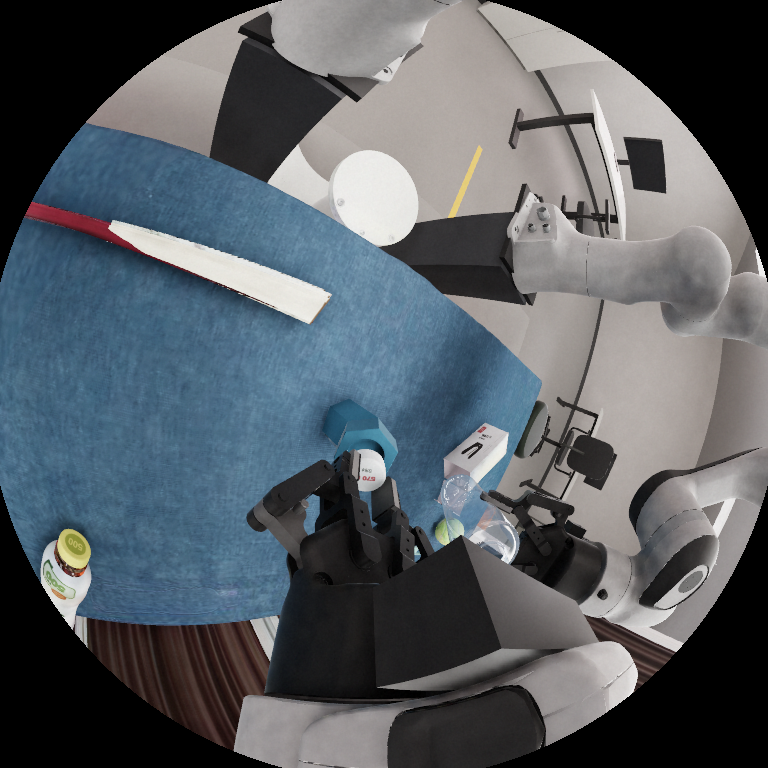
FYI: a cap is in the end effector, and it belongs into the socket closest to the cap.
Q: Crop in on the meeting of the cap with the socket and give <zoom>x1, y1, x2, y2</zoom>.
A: <zoom>310, 410, 410, 510</zoom>
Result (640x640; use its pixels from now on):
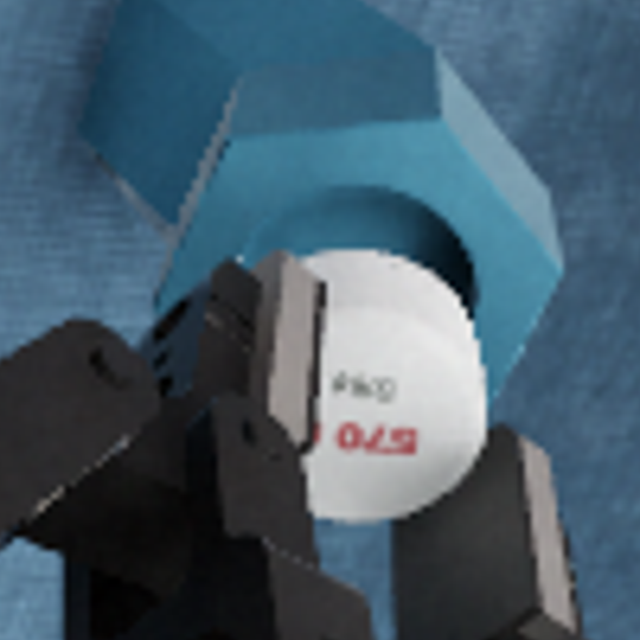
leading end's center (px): x=354, y=355
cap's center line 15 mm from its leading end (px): x=354, y=417
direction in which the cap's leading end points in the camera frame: [-0.06, -0.25, 0.97]
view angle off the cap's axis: 32 degrees
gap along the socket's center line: 20.9 mm
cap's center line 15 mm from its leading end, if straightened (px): x=351, y=414
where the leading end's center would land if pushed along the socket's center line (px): x=357, y=282
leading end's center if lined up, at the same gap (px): x=352, y=367
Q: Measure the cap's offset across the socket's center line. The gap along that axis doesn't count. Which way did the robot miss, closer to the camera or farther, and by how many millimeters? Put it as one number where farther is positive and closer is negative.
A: -1.9 mm
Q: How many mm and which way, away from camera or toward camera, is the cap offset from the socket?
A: 1.9 mm toward the camera.
